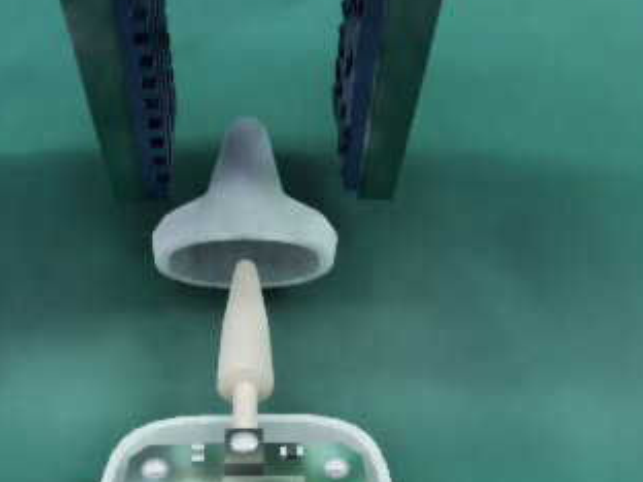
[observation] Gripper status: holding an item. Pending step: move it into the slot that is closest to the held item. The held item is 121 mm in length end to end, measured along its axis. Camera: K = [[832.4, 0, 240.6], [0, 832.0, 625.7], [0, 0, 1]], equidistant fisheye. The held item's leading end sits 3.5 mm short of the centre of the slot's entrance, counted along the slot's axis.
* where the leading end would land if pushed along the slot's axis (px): [246, 250]
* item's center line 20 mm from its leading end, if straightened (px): [243, 377]
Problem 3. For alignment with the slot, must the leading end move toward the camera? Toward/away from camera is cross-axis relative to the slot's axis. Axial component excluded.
no
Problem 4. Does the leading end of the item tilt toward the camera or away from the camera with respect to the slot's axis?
away
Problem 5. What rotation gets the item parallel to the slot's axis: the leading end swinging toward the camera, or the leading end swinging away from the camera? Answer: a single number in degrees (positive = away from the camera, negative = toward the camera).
-8
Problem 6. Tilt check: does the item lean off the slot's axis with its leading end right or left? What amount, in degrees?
0°
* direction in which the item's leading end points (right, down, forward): [0.01, -0.88, 0.48]
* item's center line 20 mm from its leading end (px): [245, 361]
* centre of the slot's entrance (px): [244, 261]
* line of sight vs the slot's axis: 44°
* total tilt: 8°
